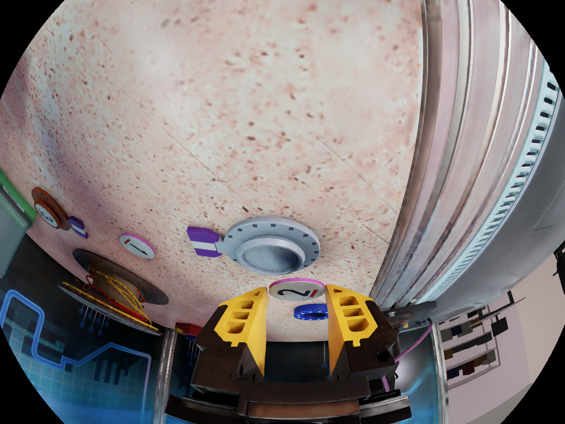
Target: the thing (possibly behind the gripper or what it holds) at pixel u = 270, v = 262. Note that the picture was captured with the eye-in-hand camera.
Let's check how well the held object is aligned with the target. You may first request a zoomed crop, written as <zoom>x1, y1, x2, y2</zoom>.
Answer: <zoom>190, 180, 370, 360</zoom>
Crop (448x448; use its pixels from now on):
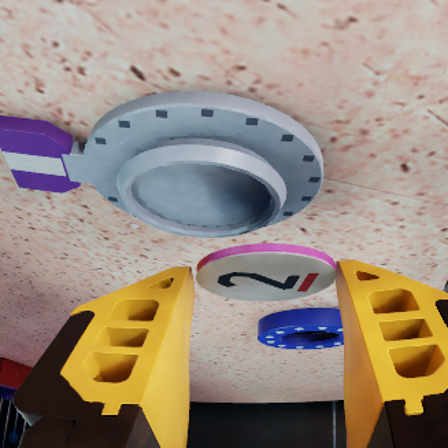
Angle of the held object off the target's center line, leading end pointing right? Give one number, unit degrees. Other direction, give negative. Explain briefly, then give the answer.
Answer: Leading end at [266, 270]
10 mm back along its center line: [266, 302]
If it were straight, that would be at [265, 302]
The difference has a component of 0.7 px right
At about 3.58 px/mm, that's 0.7 / 3.58 = 0.2 mm
Its tail end leans asin(0.2 / 10) = 1° that way, so its leading end points left
Final answer: -1
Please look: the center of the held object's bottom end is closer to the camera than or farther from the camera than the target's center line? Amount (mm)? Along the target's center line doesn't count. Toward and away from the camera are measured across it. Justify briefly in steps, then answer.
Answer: Leading end at [266, 270], target at [200, 204]
Gap along the axis ≈ 16.5 mm
Pushed straight on, it lands at [266, 219]
Its miss has a component of 12.7 px farther from the camera
Scale that way ≈ 1.56 px/mm
Offset = 12.7 / 1.56 = 8.1 mm
Final answer: 8.1 mm farther
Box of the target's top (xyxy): [119, 159, 282, 238]
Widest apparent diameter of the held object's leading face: 139 px
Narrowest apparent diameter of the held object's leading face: 50 px
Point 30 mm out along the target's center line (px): [192, 302]
